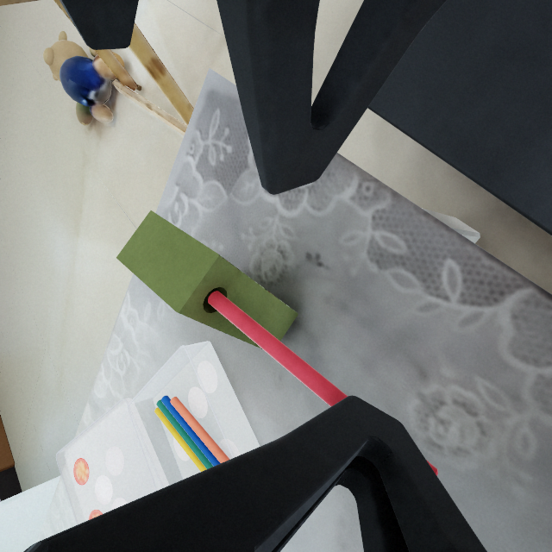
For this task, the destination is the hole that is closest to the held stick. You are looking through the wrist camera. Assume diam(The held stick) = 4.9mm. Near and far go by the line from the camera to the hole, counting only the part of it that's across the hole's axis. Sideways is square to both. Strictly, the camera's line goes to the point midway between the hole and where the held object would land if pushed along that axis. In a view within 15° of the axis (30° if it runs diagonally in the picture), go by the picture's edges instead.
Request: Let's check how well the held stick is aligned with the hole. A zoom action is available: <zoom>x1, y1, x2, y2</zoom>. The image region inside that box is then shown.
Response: <zoom>170, 250, 290, 370</zoom>
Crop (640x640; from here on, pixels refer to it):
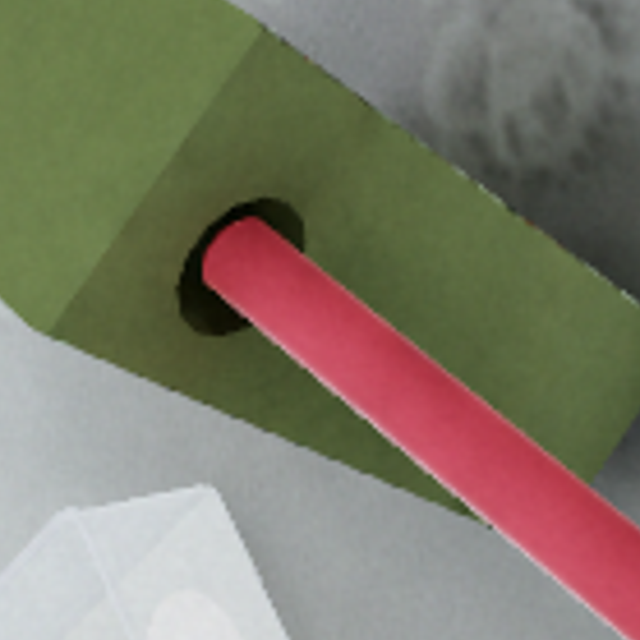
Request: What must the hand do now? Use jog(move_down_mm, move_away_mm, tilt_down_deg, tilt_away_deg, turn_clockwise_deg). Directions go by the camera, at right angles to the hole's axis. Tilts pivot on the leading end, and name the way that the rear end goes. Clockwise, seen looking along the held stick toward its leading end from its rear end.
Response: jog(0.4, 2.8, -2, -9, 0)
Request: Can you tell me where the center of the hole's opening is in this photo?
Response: (243, 267)
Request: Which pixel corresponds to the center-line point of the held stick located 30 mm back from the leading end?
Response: (608, 562)
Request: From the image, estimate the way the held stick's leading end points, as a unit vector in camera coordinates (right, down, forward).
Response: [-0.74, -0.52, 0.43]
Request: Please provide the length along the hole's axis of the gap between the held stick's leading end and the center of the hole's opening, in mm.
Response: 0.6 mm
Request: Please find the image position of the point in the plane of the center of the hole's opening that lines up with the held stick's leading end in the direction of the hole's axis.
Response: (222, 243)
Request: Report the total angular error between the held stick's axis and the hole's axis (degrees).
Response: 9.6°
